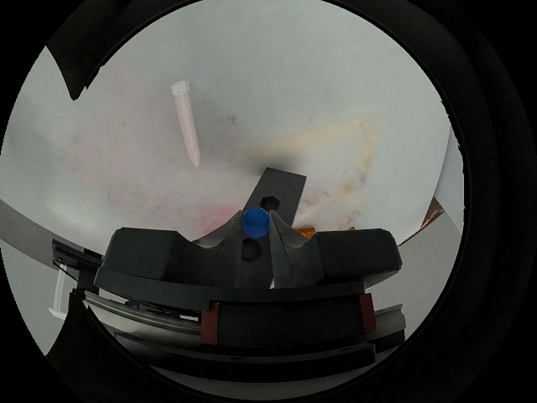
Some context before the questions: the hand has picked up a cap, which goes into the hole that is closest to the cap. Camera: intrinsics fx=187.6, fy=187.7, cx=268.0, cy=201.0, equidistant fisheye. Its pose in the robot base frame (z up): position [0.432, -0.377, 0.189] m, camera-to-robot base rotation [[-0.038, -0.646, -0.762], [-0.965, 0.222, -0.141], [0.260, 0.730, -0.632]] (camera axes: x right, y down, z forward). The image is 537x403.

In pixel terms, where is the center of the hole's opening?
(248, 249)
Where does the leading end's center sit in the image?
(256, 226)
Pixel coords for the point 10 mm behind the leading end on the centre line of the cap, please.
(255, 219)
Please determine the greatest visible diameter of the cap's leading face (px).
26 px
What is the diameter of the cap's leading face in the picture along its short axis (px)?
22 px
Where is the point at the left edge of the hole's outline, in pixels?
(236, 251)
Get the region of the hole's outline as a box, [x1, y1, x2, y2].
[236, 238, 261, 261]
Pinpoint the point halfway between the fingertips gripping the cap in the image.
(255, 208)
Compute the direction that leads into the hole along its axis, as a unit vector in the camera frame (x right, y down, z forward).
[-0.01, 0.66, 0.76]
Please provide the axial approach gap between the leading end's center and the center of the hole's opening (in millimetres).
27.2 mm
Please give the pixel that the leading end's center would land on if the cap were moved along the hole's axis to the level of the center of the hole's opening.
(257, 242)
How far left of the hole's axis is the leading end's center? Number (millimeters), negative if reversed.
-9.2
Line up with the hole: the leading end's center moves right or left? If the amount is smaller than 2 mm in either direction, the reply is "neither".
Left
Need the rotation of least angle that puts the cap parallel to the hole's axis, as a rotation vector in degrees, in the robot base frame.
[0, 0, 0]
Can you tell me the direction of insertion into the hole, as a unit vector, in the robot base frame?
[-1.00, 0.04, 0.00]
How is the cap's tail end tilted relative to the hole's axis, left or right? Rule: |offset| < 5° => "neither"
neither
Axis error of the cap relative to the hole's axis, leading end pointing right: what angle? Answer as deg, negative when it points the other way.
-0.2
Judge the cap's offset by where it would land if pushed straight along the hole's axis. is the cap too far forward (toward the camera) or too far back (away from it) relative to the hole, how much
too far back, 6.8 mm
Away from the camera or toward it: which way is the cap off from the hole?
away
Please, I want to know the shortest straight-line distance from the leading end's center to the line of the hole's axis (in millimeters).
11.4 mm
